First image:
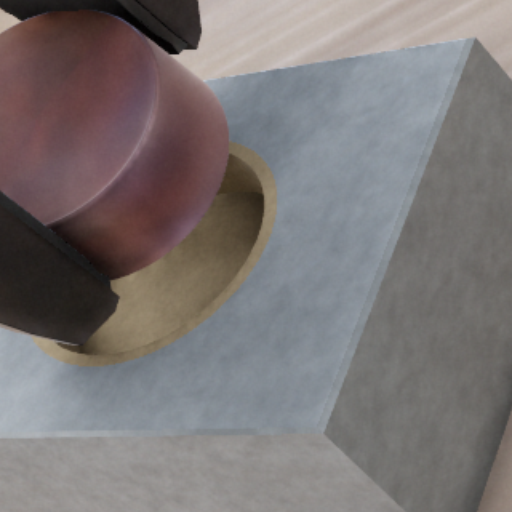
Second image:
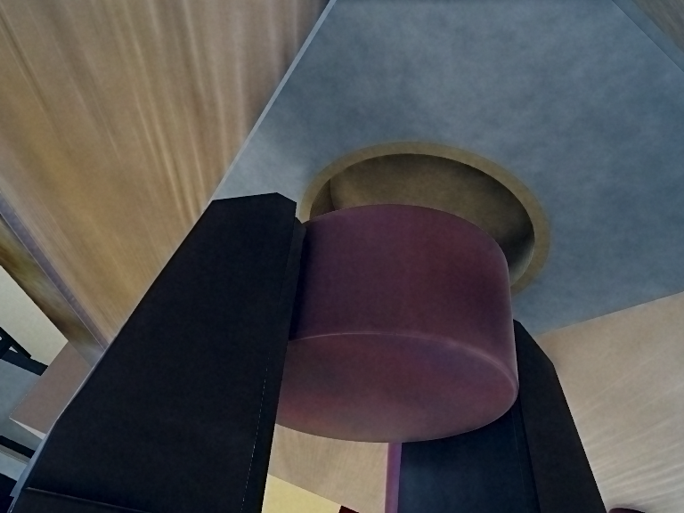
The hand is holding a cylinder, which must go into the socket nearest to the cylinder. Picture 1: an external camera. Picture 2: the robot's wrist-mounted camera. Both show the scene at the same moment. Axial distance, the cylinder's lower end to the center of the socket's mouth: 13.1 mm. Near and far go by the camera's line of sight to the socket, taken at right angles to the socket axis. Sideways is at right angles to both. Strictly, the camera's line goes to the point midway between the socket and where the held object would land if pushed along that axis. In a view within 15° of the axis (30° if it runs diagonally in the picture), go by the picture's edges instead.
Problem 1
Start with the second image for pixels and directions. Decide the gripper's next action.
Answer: Tilt the cylinder's tail end 14° left, pivoting on its leading end. Shift the cylinder 0.0028 m right and 0.0036 m away from the camera. Then push it straight in.
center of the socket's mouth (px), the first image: [145, 250]
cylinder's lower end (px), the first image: [111, 172]
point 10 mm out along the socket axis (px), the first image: [103, 209]
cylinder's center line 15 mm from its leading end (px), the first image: [46, 126]
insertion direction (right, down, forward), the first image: [0.61, 0.58, 0.54]
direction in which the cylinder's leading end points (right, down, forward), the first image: [0.59, 0.40, 0.70]
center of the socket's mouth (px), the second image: [410, 243]
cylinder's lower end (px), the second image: [375, 287]
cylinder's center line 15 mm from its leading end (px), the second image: [366, 382]
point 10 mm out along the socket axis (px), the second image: [393, 290]
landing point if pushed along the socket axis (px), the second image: [400, 225]
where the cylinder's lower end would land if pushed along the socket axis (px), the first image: [166, 226]

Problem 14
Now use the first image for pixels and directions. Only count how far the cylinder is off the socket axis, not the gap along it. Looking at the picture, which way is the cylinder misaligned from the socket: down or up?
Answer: Up

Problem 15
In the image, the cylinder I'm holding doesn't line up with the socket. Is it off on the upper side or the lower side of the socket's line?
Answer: upper
